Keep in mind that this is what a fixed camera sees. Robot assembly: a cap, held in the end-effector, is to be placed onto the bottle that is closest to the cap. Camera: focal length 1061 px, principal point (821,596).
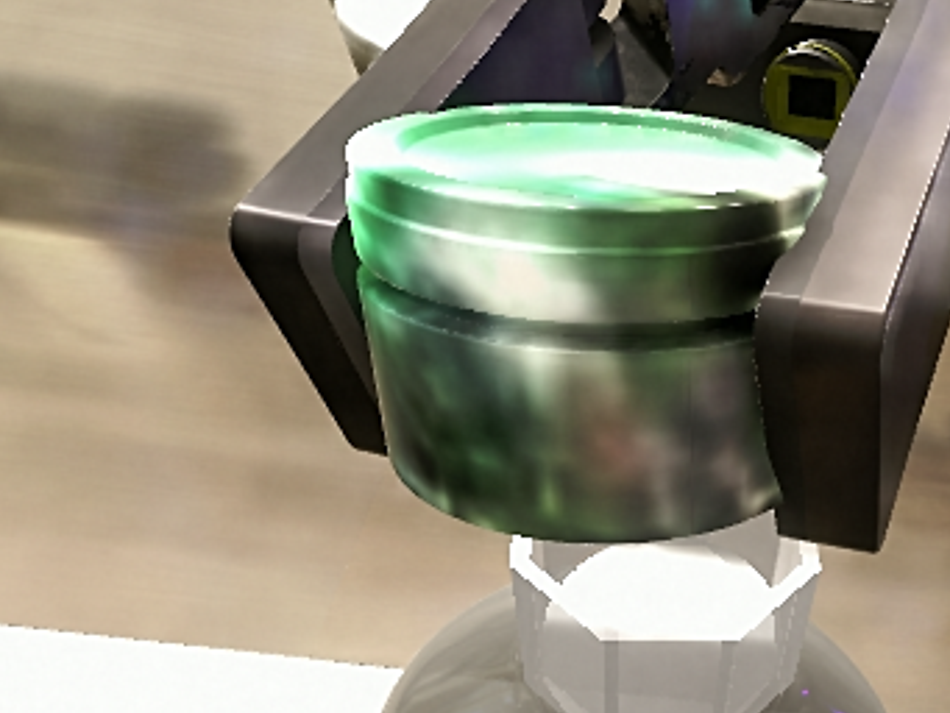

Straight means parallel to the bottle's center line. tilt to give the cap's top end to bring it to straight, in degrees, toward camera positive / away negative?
+19°

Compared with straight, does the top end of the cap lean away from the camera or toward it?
away

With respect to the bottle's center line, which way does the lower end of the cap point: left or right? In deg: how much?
2 degrees right

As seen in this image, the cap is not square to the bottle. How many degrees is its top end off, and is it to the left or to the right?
2 degrees, to the left

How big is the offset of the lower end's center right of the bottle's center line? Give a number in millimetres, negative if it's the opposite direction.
-4.3

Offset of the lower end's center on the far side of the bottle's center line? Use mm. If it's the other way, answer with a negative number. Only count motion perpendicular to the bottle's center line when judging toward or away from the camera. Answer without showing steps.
0.5

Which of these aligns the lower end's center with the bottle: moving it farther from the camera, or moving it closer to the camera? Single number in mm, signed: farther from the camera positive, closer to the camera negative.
-0.5
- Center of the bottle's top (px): (668,518)
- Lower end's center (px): (612,438)
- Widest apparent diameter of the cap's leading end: 429 px
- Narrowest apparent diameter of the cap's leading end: 188 px
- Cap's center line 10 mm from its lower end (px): (607,303)
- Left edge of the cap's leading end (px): (391,434)
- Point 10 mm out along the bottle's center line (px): (673,426)
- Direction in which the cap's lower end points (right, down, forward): [-0.08, 0.83, 0.55]
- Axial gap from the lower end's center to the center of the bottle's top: 8.1 mm
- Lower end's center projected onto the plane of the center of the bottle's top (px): (612,512)
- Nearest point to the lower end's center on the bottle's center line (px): (672,445)
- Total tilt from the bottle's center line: 19 degrees
